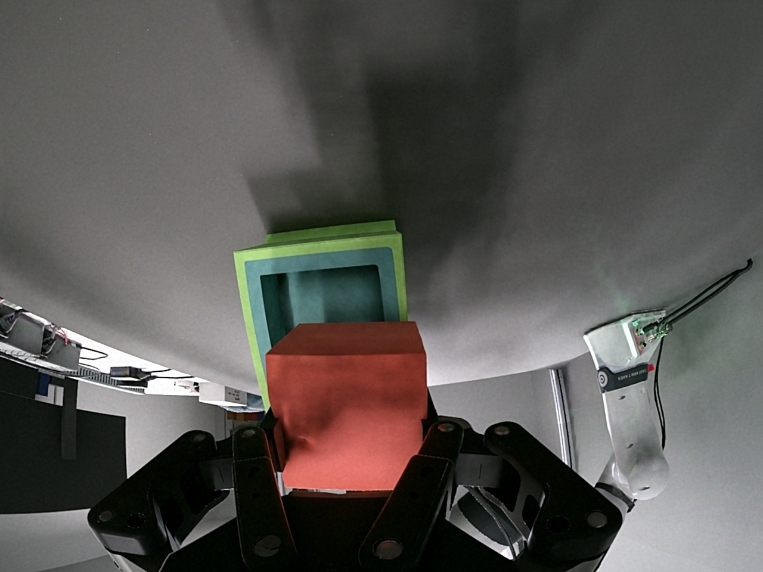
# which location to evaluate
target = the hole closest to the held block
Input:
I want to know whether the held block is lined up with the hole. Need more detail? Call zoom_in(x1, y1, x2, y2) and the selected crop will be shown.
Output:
zoom_in(190, 200, 500, 510)
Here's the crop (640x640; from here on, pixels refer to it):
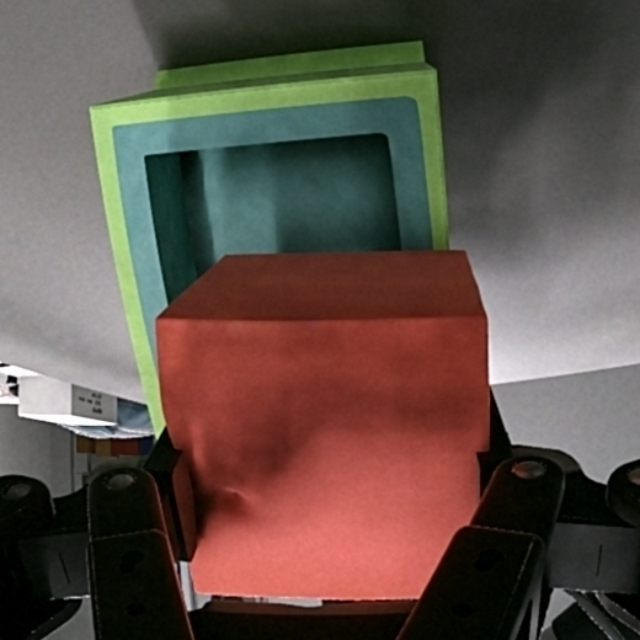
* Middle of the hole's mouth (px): (278, 271)
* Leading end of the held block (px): (350, 373)
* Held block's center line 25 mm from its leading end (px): (345, 416)
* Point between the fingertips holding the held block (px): (343, 424)
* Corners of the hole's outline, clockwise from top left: (141, 155), (391, 131), (412, 377), (185, 389)
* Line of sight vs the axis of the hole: 21°
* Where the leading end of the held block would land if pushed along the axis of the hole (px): (351, 363)
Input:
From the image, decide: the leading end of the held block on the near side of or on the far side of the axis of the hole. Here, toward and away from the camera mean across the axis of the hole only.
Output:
Far side
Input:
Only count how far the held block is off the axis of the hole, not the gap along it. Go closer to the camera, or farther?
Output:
Closer.
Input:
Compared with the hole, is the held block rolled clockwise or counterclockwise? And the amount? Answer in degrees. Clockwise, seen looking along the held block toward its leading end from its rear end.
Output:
Clockwise, 3°
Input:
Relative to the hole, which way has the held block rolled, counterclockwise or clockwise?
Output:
Clockwise
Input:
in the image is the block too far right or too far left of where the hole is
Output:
too far right
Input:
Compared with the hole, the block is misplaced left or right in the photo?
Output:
Right
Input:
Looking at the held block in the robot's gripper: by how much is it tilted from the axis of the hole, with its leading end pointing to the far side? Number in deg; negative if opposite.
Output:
5
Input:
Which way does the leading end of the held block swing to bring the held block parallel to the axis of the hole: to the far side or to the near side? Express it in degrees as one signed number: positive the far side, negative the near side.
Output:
-5
